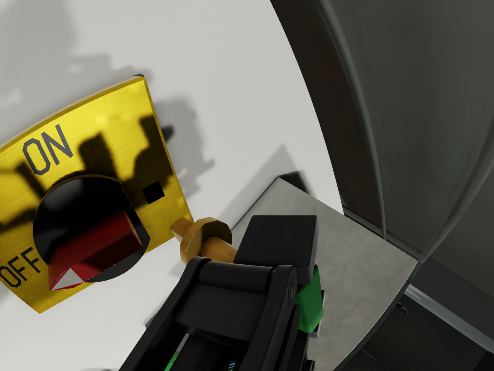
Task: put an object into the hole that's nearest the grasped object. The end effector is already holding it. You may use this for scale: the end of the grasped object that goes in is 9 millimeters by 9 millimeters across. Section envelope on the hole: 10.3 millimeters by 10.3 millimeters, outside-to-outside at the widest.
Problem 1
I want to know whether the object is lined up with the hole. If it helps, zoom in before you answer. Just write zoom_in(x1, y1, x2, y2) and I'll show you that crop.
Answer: zoom_in(80, 140, 240, 300)
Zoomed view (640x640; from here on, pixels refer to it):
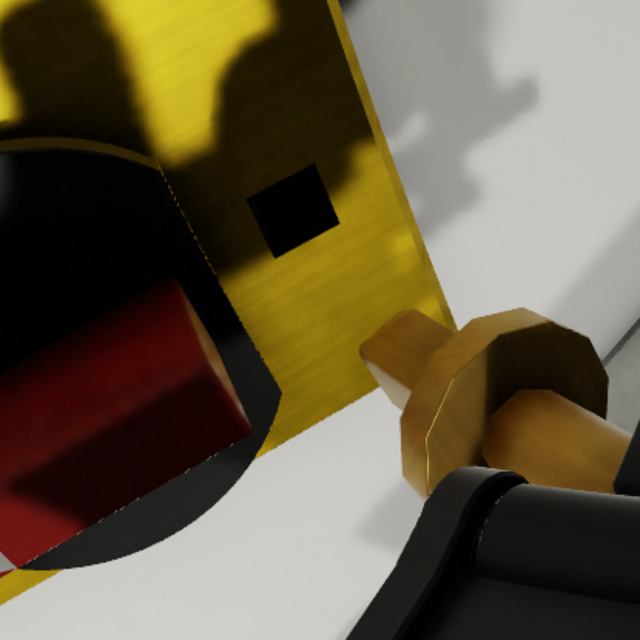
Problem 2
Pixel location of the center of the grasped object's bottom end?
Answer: (391, 348)
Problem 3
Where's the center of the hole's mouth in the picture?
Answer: (294, 211)
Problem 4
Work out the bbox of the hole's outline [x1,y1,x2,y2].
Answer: [250, 167, 335, 254]
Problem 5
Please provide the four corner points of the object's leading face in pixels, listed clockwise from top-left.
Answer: (352, 346), (400, 305), (428, 350), (382, 391)
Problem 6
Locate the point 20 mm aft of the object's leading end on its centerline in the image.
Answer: (484, 409)
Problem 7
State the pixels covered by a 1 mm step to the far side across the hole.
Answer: 5.6
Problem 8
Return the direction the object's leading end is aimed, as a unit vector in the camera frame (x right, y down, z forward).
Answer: [-0.72, -0.20, 0.67]
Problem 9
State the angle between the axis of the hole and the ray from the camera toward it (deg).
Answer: 32
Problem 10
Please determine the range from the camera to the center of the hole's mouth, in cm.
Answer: 14.7 cm
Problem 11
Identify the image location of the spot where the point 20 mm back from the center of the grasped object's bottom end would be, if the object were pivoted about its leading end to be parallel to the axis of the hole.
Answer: (464, 446)
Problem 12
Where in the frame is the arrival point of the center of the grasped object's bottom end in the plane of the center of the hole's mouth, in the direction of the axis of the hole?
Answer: (301, 219)
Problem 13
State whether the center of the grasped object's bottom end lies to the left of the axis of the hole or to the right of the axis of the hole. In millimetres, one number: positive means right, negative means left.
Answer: 0.3
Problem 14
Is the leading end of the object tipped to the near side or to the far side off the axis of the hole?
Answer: far side
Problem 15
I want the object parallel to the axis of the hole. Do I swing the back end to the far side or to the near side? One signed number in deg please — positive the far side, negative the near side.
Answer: 7
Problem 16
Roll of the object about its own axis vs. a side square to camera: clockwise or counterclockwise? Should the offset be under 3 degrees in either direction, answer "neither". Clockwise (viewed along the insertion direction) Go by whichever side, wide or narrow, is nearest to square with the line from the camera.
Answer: clockwise
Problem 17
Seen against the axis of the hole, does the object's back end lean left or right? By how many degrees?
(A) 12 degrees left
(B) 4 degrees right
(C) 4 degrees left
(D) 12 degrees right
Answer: D
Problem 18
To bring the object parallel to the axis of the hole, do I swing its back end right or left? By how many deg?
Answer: 12 degrees left
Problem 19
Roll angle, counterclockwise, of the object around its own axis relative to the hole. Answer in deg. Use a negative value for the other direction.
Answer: 5
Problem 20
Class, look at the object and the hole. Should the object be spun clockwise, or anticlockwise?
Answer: clockwise
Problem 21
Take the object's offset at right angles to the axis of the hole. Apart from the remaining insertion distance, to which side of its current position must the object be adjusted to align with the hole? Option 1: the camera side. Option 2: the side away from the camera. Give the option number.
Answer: 1
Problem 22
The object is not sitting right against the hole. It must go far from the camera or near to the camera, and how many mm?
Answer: Near to the camera, by 2.0 mm.
